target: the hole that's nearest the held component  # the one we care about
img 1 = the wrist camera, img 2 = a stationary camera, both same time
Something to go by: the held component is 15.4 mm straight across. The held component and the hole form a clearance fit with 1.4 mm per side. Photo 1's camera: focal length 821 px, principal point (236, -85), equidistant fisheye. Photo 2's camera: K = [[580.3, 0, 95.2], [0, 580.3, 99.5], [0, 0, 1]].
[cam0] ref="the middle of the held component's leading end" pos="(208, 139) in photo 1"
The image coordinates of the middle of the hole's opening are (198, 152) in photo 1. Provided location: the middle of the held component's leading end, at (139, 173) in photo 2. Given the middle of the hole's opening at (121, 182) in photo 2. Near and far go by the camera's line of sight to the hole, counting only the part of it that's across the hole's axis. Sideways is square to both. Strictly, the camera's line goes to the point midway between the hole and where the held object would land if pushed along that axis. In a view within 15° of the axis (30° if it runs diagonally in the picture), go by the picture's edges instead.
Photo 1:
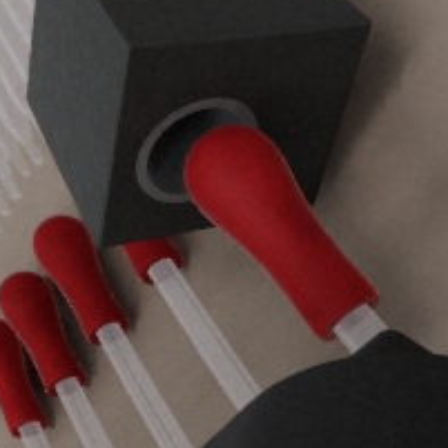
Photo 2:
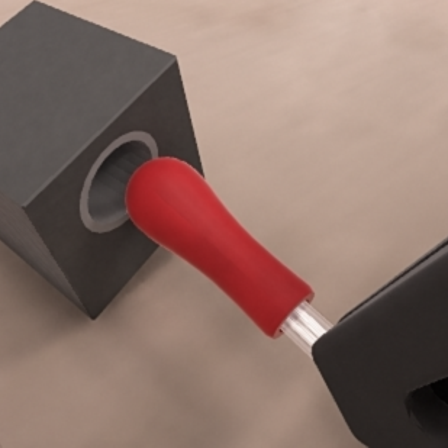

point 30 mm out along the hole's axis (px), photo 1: (291, 281)
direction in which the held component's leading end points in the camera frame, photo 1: [-0.54, -0.52, 0.66]
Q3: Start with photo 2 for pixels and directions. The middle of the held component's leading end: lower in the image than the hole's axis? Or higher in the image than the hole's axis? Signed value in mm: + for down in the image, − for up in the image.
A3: -3
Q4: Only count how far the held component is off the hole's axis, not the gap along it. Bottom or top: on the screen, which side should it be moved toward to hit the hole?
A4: bottom
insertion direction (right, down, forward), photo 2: [-0.69, -0.35, 0.63]
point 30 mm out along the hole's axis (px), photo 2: (252, 264)
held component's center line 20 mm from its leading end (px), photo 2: (213, 241)
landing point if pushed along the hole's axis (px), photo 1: (204, 134)
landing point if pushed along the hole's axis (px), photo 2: (134, 170)
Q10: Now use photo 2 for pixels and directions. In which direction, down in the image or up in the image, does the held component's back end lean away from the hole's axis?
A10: down
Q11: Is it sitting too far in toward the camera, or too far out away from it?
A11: Too far out away from it
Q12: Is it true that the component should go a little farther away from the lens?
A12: No
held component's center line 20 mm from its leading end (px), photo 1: (279, 230)
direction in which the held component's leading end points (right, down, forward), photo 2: [-0.61, -0.53, 0.58]
